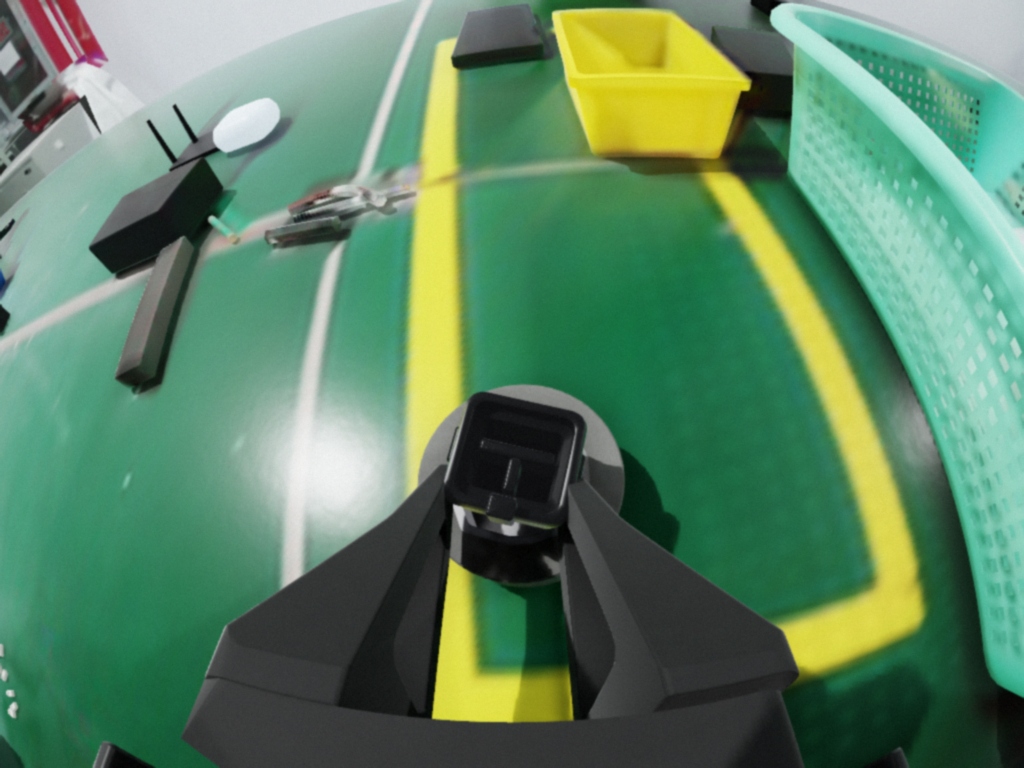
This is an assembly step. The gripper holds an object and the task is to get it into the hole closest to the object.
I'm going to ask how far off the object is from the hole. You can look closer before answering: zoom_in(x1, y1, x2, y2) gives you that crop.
zoom_in(400, 370, 630, 600)
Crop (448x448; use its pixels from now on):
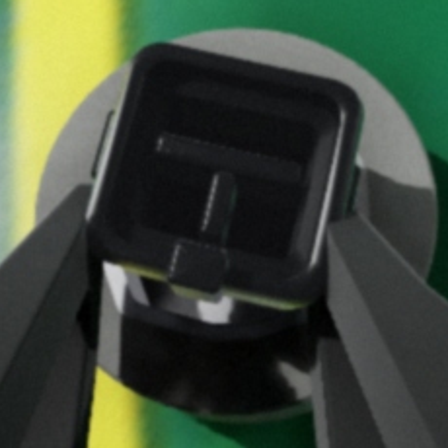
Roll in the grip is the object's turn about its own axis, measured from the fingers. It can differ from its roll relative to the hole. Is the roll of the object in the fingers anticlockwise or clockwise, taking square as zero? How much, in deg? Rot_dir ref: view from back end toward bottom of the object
13° clockwise
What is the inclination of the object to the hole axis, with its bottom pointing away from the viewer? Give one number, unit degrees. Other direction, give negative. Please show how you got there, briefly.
If it were straight, the object would be seen about 18° from end-on
It's seen about 12° from end-on
Its back end leans 18 - 12 = 6° toward the viewer, so its bottom points away from the viewer
=> 6
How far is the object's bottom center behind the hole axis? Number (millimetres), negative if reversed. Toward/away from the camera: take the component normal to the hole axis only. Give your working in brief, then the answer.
Bottom at [227, 206], hole at [231, 208]
Gap along the axis ≈ 3.8 mm
Pushed straight in, it lands at [230, 213]
Its miss has a component of 4.0 px toward the viewer
Scale that way ≈ 6.37 px/mm
Offset = 4.0 / 6.37 = 0.6 mm
=> -0.6
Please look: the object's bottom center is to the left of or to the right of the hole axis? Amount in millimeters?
0.3 mm left
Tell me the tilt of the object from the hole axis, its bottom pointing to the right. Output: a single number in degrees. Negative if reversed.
-3
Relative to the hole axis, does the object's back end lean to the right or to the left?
right
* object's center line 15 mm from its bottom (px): [226, 182]
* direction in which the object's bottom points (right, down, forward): [0.02, 0.39, 0.92]
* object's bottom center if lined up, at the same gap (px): [228, 201]
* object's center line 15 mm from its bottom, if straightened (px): [215, 173]
